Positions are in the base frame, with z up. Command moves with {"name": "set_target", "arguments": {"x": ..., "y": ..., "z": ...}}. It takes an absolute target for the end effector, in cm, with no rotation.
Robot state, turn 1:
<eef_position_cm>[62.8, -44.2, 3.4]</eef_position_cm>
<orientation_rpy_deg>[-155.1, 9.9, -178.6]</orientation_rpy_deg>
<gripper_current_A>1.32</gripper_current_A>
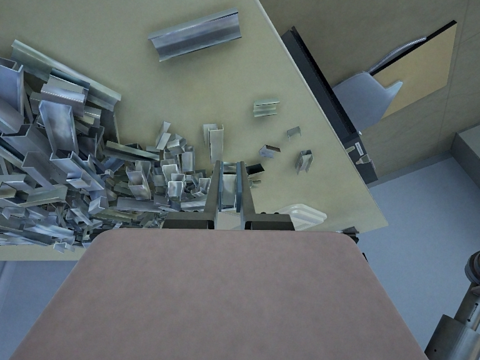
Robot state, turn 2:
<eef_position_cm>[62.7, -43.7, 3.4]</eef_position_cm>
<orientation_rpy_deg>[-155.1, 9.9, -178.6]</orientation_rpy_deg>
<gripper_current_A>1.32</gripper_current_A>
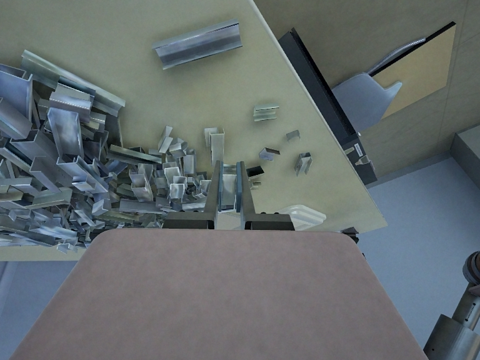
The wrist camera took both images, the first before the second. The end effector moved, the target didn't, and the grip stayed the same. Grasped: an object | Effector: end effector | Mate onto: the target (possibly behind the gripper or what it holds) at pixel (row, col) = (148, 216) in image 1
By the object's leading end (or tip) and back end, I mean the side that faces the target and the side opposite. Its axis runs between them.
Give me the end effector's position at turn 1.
[62.8, -44.2, 3.4]
